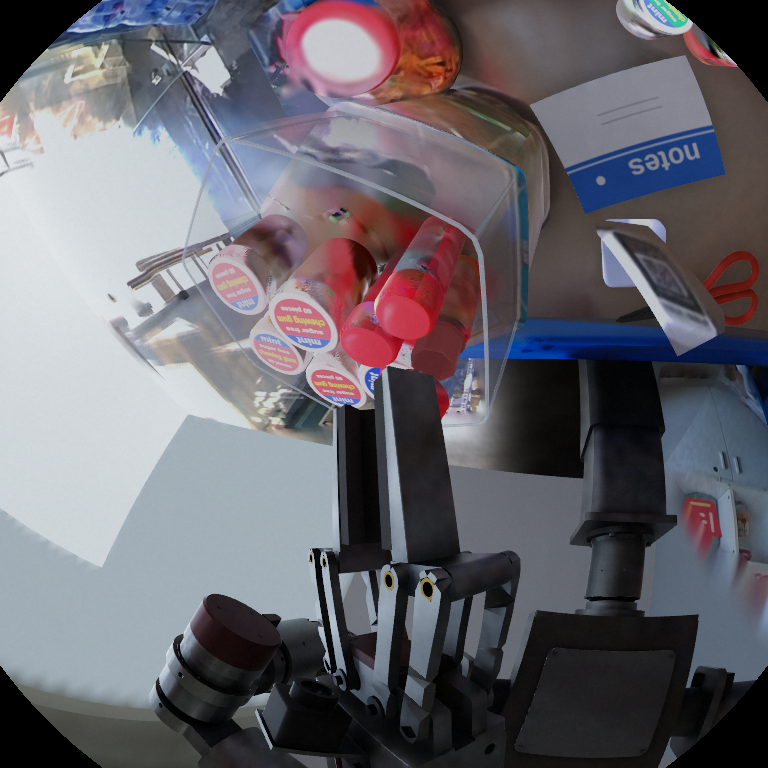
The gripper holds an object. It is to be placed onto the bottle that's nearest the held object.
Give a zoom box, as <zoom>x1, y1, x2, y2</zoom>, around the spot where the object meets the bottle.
<zoom>370, 310, 500, 440</zoom>
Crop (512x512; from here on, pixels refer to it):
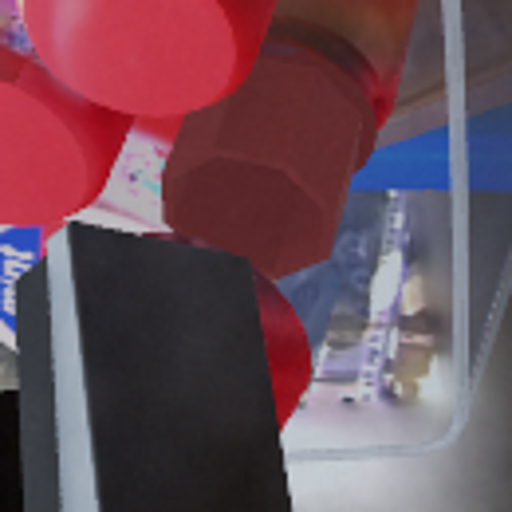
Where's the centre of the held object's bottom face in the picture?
(199, 329)
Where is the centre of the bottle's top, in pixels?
(246, 216)
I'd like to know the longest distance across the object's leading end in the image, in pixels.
244
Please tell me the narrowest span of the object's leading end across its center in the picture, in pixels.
158
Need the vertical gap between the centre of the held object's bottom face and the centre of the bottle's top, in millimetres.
17.1
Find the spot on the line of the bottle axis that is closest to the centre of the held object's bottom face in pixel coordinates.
(210, 322)
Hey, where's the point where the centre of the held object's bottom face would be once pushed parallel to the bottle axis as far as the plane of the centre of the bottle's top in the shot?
(236, 224)
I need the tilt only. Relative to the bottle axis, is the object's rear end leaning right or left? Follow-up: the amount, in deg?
11 deg left
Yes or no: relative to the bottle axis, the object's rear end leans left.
Yes
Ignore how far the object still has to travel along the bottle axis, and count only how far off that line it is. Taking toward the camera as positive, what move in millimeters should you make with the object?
2.1 mm
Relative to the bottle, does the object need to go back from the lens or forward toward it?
Forward toward the lens, 2.1 mm.
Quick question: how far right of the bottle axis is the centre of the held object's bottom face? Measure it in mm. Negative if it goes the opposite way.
-0.9
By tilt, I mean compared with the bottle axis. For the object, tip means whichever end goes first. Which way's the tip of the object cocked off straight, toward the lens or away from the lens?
Away
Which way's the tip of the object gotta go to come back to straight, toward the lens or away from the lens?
Toward
